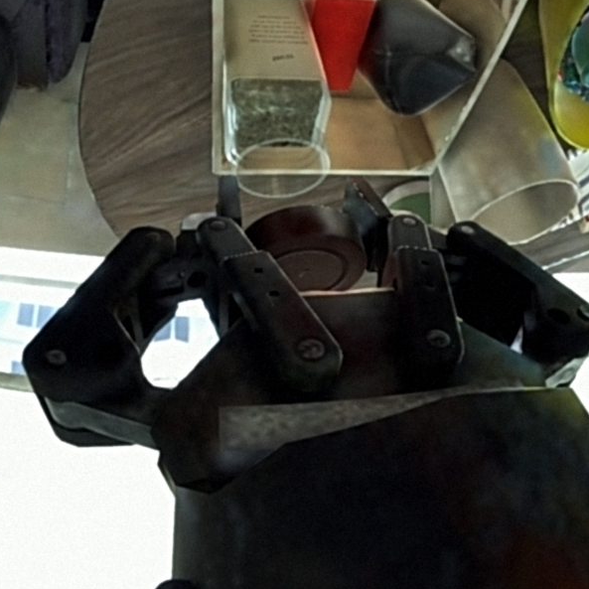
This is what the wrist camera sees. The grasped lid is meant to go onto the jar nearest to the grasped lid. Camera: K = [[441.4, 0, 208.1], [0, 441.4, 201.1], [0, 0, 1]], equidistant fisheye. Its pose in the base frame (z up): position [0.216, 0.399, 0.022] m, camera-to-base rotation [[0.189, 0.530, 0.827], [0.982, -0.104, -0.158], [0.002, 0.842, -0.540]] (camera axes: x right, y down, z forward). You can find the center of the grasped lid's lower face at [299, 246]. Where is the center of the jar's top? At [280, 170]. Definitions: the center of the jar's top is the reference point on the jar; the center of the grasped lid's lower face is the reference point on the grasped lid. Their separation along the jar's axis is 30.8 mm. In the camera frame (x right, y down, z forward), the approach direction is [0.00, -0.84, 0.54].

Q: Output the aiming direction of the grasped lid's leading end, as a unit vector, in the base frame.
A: [0.18, -0.03, -0.98]

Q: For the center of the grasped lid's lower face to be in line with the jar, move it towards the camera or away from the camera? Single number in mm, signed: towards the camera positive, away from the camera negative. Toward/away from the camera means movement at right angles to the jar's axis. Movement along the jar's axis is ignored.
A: 4.4

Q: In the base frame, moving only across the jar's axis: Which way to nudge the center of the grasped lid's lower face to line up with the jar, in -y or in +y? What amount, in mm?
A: -y, 3.6 mm

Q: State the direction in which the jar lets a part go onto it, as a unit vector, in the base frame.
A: [0.00, 0.00, -1.00]

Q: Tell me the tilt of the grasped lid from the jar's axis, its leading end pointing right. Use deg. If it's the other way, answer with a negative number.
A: -2

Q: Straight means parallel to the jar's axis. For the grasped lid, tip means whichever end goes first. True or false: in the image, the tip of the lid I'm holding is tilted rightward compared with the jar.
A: False

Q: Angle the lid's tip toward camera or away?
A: toward
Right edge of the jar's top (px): [330, 164]
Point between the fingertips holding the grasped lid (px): [289, 193]
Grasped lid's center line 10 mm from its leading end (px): [302, 269]
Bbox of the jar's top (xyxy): [232, 137, 329, 197]
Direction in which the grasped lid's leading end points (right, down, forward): [0.01, -0.73, 0.68]
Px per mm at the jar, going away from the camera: 1.5
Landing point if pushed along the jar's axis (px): [290, 176]
